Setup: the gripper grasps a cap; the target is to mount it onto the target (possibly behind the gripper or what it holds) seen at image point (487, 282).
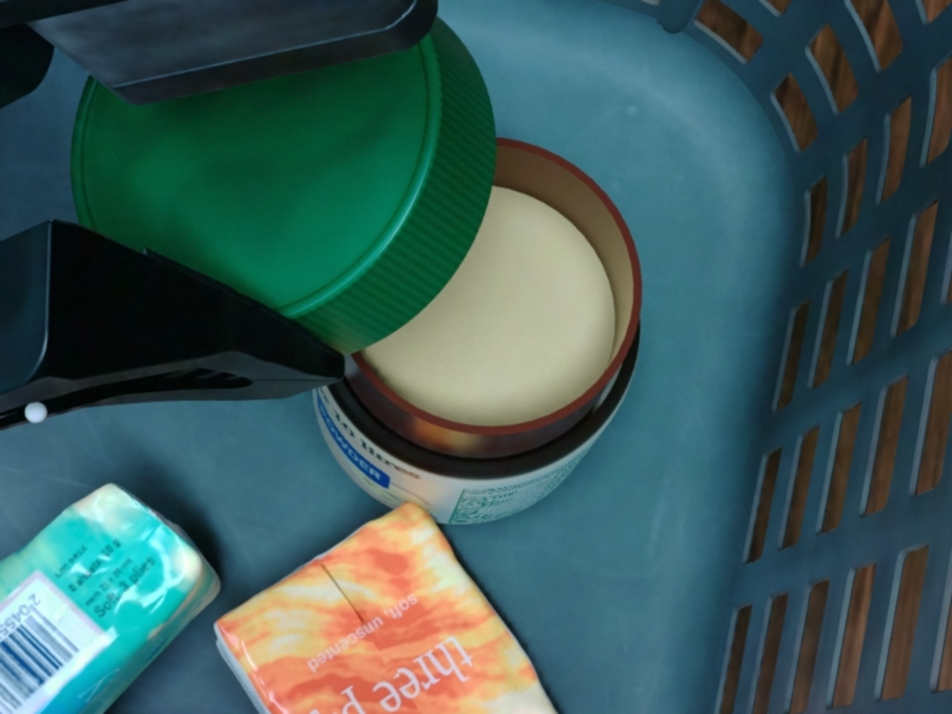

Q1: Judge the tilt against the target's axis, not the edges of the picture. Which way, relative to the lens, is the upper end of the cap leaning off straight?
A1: Toward the lens

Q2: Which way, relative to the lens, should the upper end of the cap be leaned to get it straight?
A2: Away from the lens

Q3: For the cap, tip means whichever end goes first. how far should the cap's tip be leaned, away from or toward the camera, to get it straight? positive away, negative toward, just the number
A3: -6°

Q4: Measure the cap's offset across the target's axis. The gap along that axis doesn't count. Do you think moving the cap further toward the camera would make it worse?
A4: No

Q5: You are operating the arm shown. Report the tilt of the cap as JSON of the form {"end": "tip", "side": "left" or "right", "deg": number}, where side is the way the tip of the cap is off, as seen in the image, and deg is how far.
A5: {"end": "tip", "side": "right", "deg": 26}

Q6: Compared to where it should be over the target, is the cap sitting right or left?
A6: left
